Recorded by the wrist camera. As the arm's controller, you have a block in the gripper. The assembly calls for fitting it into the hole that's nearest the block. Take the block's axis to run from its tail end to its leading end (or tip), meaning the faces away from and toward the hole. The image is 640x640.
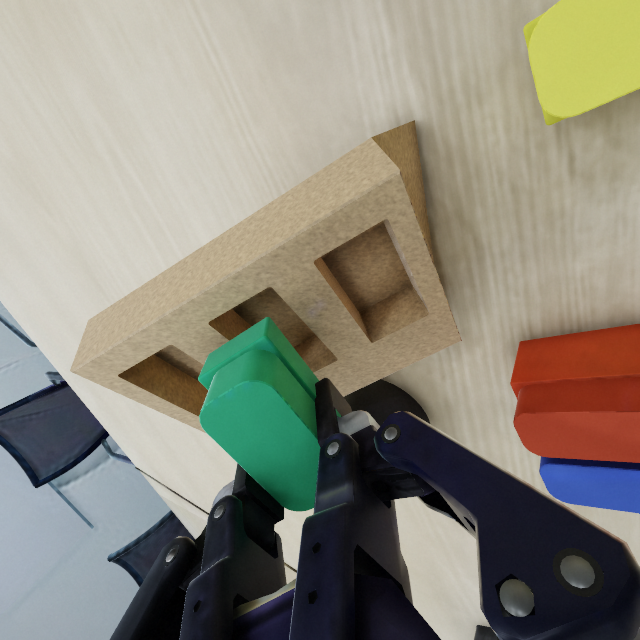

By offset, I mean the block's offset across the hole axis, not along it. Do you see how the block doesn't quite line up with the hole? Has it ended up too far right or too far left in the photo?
It's ended up too far left.
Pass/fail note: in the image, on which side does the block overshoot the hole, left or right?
Left
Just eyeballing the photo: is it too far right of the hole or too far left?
It's too far left.
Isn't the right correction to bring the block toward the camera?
Yes
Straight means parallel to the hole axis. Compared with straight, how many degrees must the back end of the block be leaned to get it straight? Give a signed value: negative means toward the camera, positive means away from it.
+22°
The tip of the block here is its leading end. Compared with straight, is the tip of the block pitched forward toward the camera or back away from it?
The tip is pitched back away from the camera.
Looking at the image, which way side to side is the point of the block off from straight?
Right
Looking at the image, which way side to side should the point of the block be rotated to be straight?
Left
